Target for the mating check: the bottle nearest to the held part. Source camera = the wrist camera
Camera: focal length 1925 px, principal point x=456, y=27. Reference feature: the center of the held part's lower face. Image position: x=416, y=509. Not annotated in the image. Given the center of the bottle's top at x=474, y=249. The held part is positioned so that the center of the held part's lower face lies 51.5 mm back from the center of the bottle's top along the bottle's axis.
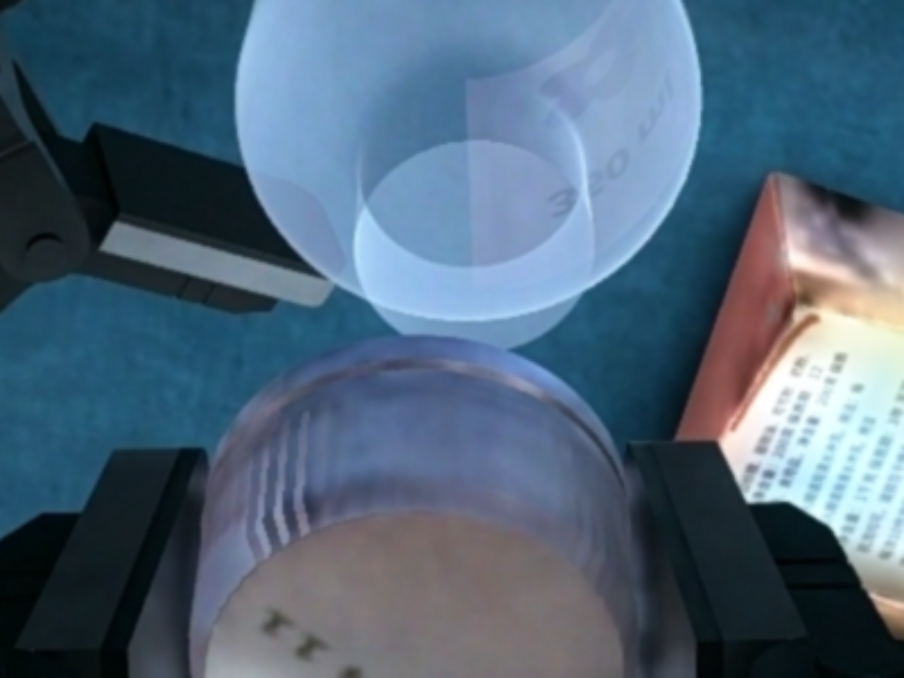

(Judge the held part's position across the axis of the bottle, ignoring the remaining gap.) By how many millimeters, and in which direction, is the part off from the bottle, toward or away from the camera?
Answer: 5.0 mm toward the camera
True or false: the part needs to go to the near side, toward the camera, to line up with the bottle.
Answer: False
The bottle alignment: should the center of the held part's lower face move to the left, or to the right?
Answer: Right
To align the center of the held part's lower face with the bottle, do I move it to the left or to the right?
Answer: Right
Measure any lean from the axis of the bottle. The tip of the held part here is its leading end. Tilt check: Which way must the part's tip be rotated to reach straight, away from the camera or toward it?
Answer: The tip must be rotated 4° away from the camera.
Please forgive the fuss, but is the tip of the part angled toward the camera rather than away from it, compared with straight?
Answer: Yes
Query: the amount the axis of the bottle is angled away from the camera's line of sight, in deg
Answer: 28
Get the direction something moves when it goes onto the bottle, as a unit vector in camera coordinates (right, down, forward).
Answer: [-0.02, -0.37, 0.93]
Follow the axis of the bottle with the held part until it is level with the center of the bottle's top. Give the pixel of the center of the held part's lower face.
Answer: x=413, y=208
